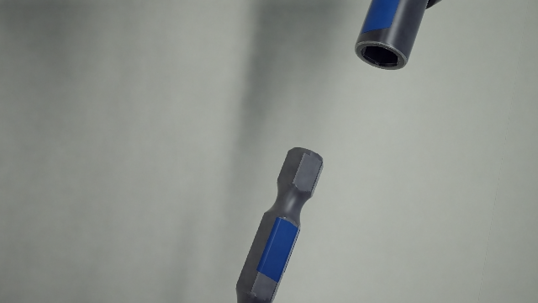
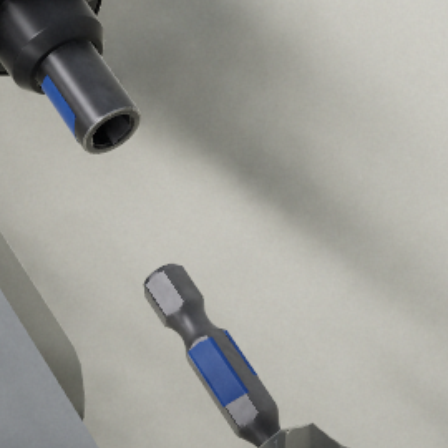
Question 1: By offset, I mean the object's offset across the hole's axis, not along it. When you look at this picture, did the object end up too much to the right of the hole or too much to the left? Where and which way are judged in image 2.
left

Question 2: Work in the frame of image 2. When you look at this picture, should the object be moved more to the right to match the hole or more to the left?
right

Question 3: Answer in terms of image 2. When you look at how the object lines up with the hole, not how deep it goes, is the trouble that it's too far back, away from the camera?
Yes

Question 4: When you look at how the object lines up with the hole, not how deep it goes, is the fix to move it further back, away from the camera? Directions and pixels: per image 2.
No
